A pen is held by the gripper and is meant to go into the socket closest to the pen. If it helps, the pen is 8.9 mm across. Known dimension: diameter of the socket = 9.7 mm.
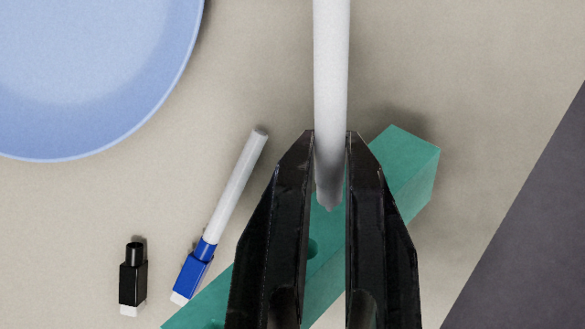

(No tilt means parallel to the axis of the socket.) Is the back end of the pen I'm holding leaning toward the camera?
No.

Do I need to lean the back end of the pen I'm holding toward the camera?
Yes.

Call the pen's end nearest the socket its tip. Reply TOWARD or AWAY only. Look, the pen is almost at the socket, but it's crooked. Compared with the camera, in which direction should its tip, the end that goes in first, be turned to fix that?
AWAY

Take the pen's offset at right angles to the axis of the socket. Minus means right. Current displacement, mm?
-9 mm
